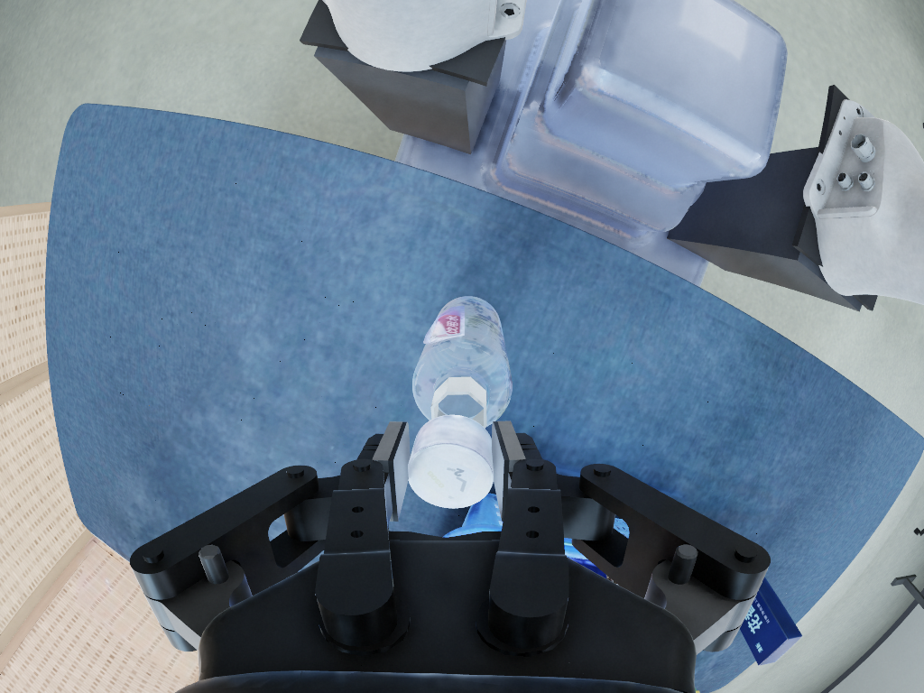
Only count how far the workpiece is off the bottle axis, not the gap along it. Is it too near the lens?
No
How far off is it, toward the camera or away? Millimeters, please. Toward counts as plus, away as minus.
-3.3 mm
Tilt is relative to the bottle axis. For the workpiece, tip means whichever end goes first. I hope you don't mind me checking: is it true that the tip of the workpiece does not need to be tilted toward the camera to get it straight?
Yes
